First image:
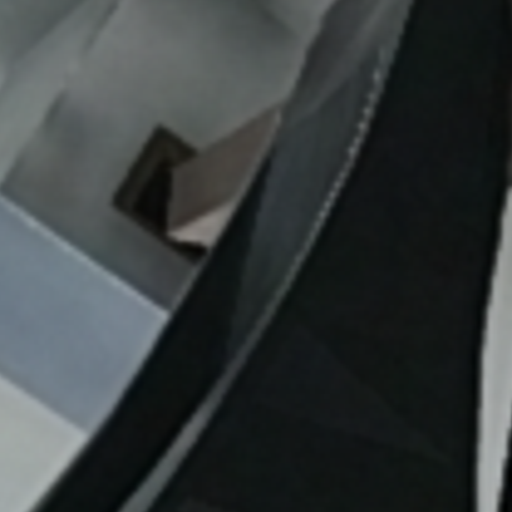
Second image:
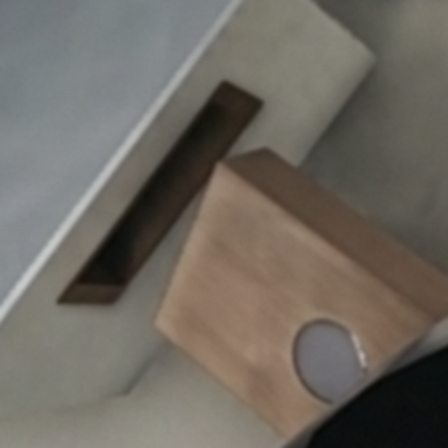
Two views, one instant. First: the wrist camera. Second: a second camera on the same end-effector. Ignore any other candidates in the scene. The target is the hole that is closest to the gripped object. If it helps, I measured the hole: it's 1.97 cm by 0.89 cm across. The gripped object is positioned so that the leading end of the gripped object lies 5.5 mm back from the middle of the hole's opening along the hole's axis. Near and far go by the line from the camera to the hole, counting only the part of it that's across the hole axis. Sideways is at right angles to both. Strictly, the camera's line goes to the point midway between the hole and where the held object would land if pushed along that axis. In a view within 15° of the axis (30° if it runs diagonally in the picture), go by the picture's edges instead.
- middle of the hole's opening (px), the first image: (227, 229)
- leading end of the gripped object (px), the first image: (252, 218)
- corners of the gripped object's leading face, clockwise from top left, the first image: (172, 167), (335, 198), (330, 266), (164, 237)
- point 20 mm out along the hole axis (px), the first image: (319, 181)
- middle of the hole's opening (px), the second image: (166, 197)
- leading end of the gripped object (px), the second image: (208, 234)
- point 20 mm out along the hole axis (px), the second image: (331, 334)
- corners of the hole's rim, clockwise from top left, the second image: (212, 101), (248, 118), (123, 285), (75, 283)
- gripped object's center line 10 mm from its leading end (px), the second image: (291, 298)
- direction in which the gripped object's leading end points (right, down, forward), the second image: [-0.79, -0.50, 0.35]
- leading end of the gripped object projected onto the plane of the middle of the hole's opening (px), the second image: (165, 198)
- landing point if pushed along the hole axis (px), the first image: (228, 230)
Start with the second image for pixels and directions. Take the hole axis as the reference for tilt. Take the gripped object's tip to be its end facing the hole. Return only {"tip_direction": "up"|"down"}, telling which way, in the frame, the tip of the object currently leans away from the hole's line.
{"tip_direction": "down"}
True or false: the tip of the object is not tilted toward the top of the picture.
True
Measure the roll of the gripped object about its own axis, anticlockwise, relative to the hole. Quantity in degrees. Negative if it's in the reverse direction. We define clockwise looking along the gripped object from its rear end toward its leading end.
24.5
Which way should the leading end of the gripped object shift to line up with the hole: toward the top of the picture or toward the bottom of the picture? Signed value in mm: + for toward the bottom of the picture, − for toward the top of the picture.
-0.2
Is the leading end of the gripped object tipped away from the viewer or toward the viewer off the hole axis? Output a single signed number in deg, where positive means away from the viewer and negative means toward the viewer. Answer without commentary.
5.0
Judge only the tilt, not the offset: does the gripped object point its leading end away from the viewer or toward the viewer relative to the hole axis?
away
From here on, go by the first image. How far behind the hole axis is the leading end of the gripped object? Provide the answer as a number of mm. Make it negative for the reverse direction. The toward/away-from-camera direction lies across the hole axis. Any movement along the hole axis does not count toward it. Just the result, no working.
0.1
